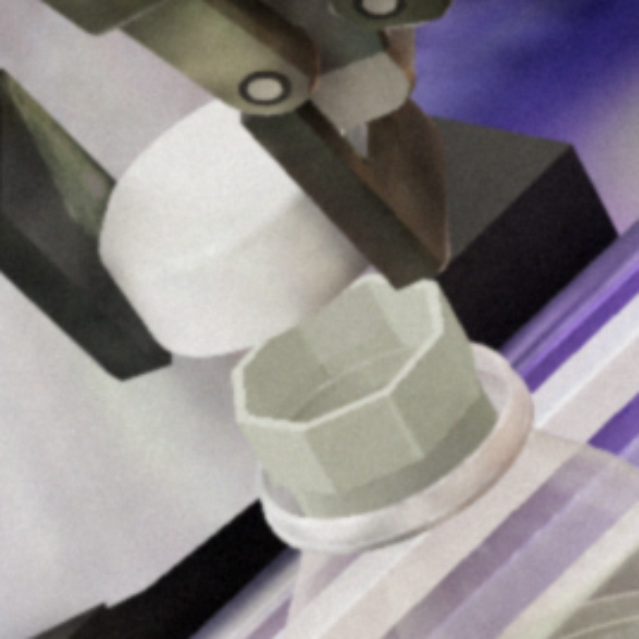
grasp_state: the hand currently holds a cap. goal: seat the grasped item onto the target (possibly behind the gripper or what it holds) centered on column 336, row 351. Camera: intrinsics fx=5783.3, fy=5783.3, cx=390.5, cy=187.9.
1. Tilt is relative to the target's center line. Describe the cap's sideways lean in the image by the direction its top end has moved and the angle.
Left, 5°
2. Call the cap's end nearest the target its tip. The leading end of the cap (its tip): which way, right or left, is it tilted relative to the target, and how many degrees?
Right, 5°
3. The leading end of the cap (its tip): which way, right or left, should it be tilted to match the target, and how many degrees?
Left, 5°
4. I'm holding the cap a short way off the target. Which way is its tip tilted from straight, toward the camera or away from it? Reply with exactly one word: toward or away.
toward
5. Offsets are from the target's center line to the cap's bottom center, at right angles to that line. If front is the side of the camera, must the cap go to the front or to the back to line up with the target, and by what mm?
To the back, 1.4 mm.
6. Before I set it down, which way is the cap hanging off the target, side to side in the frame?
Left
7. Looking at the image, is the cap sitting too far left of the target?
Yes
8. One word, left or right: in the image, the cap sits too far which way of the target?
left
